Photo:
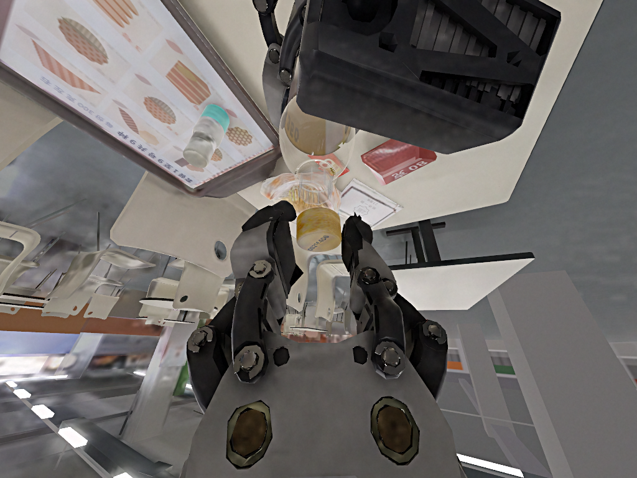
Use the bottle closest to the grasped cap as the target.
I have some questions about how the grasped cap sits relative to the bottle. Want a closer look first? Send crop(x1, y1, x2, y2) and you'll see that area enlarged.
crop(270, 150, 370, 250)
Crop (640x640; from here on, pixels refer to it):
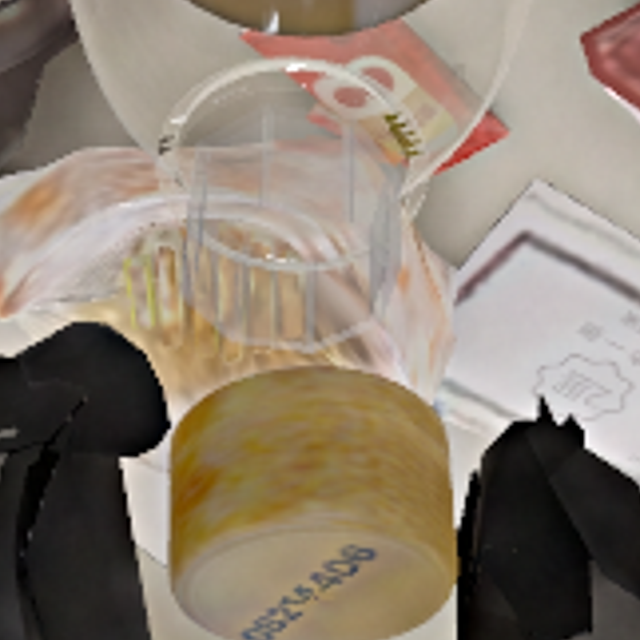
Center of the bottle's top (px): [289, 282]
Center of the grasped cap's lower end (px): [309, 451]
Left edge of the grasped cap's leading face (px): [169, 452]
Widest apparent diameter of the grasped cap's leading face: 279 px
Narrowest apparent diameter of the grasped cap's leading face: 161 px
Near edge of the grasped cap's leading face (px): [314, 362]
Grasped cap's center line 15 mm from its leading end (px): [313, 576]
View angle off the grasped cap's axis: 54.9°
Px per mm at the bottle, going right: 9.5
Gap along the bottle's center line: 16.0 mm
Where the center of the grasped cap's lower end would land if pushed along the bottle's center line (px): [313, 332]
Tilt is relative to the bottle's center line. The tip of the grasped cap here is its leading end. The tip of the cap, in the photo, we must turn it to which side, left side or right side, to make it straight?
right
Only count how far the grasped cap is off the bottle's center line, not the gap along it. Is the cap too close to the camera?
No.
